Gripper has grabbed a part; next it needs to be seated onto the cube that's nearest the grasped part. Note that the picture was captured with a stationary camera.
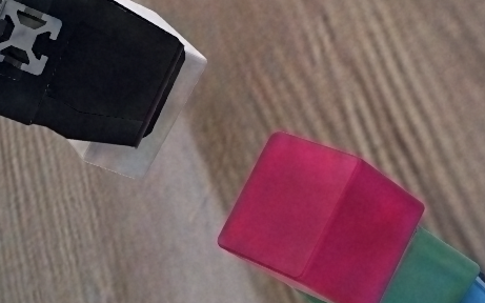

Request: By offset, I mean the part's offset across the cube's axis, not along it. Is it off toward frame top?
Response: Yes

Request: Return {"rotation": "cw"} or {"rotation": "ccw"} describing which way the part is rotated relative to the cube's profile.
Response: {"rotation": "cw"}

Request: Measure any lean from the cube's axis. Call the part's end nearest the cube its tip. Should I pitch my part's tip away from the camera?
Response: Yes.

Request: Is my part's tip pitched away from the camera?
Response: No.

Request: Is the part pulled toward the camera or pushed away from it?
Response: pushed

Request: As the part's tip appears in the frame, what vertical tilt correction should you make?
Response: Tip tilted down

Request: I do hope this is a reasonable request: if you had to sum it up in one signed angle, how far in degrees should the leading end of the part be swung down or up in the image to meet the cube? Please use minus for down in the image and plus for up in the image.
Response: -9°

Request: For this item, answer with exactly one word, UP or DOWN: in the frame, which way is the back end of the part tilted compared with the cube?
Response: DOWN
